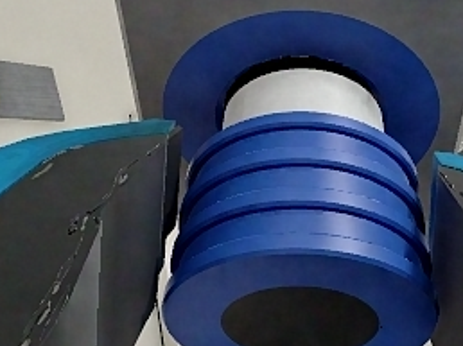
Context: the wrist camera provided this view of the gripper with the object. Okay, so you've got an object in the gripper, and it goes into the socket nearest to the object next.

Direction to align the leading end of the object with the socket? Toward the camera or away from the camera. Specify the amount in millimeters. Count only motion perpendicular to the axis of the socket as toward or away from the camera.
Away, 2.6 mm
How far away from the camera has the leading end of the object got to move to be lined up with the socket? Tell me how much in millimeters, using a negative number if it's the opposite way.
2.6
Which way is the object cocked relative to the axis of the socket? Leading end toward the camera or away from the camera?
Toward
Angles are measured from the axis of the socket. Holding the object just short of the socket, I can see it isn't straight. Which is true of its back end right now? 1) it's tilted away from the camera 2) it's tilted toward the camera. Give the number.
1
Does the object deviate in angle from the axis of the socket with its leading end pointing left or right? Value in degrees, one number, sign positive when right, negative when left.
0
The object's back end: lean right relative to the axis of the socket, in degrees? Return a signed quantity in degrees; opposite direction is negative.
0
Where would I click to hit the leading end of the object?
(303, 121)
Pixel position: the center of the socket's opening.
(300, 120)
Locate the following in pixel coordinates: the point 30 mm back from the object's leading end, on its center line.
(300, 266)
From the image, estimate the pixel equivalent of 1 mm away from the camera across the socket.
3.3
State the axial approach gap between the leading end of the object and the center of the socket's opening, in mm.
2.7 mm
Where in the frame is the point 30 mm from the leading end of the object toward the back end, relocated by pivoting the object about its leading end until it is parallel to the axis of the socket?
(300, 261)
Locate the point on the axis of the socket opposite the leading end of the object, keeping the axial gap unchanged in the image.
(300, 129)
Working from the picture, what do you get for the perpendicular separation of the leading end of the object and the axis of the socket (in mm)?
2.7 mm
